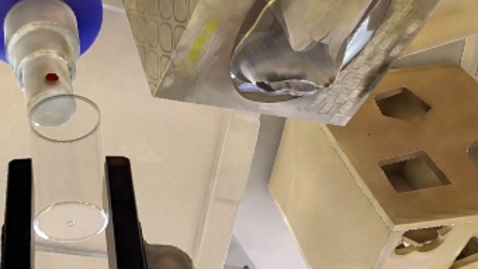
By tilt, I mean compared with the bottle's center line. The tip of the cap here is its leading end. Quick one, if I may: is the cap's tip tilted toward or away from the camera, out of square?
Toward
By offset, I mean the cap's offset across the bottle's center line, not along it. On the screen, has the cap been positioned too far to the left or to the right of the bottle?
It has been positioned too far to the right.
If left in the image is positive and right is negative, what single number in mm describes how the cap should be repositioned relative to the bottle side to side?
+4 mm
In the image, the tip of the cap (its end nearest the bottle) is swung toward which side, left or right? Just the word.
right
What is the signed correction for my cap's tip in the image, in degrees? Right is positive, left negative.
-4°
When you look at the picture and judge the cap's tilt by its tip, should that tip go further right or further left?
The tip should go further left.
